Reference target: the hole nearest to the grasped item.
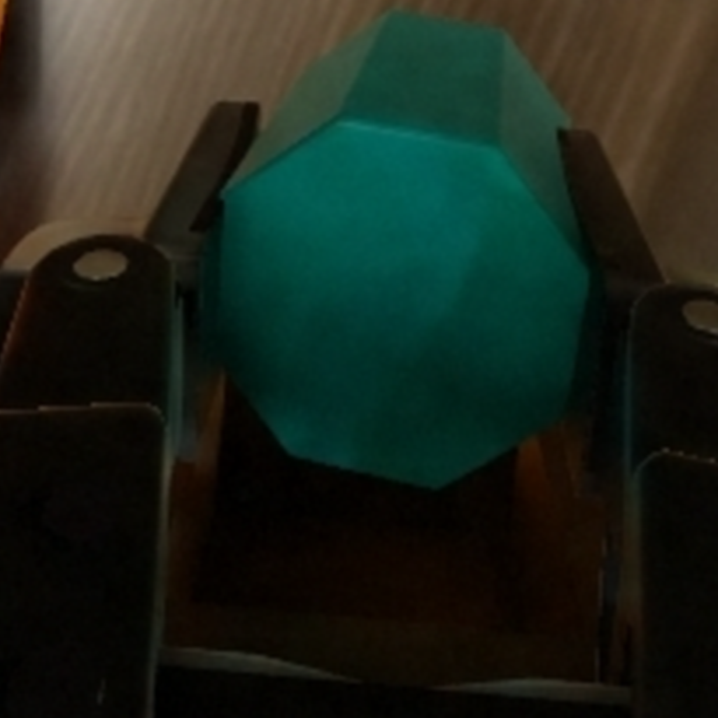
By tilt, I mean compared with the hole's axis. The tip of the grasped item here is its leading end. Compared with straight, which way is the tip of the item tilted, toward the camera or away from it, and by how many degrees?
Away from the camera, 7°

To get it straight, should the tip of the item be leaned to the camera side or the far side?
Lean it 7° to the camera side.

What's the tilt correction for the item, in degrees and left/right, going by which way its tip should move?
3° right

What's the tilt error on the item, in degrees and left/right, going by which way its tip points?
3° left

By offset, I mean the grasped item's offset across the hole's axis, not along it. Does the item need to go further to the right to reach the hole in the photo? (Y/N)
N

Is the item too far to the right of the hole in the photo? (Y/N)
Y

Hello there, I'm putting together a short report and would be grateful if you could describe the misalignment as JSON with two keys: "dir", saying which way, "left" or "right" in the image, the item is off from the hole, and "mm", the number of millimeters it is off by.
{"dir": "right", "mm": 0.7}

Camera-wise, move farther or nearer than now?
Nearer

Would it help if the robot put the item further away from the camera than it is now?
No

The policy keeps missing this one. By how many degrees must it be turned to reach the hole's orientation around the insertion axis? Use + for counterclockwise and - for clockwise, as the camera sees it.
7°

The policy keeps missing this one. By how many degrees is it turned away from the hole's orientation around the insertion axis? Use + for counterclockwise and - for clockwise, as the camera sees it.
-7°

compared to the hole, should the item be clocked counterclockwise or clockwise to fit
counterclockwise

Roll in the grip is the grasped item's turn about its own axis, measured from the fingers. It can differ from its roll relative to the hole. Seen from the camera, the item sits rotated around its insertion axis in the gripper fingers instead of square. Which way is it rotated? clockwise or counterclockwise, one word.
clockwise
